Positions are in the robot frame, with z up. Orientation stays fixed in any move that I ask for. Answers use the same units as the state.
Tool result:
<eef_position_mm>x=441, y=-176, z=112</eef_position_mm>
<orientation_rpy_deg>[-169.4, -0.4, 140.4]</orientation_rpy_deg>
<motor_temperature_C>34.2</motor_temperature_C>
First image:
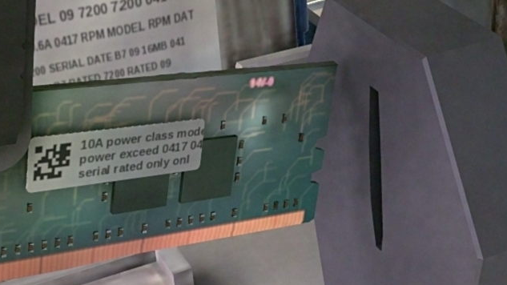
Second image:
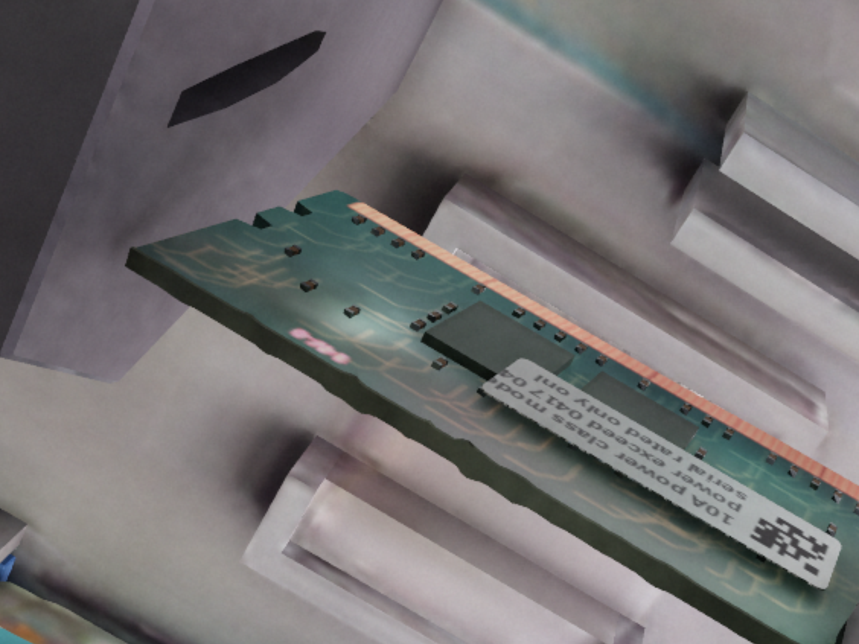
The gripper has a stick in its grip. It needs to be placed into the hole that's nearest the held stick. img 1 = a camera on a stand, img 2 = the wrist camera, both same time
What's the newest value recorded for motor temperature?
34.2 C
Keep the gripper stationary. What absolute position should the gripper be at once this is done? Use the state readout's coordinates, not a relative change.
x=441, y=-176, z=112
